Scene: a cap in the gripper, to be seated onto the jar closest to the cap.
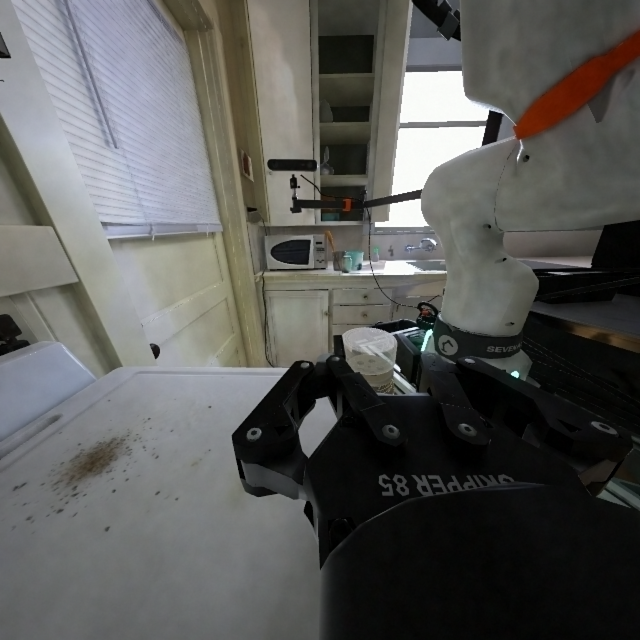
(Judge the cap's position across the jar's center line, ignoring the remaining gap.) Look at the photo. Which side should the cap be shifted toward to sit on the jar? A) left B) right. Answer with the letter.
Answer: B

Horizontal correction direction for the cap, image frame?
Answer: right
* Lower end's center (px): (367, 358)
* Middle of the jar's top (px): (369, 366)
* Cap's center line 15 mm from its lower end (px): (368, 342)
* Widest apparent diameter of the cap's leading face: 55 px
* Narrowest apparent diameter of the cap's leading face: 30 px
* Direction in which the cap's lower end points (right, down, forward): [0.04, 0.92, 0.39]
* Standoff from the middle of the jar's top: 8.6 mm
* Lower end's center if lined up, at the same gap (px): (369, 358)
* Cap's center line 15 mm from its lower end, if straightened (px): (368, 342)
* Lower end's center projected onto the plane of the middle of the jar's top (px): (366, 366)
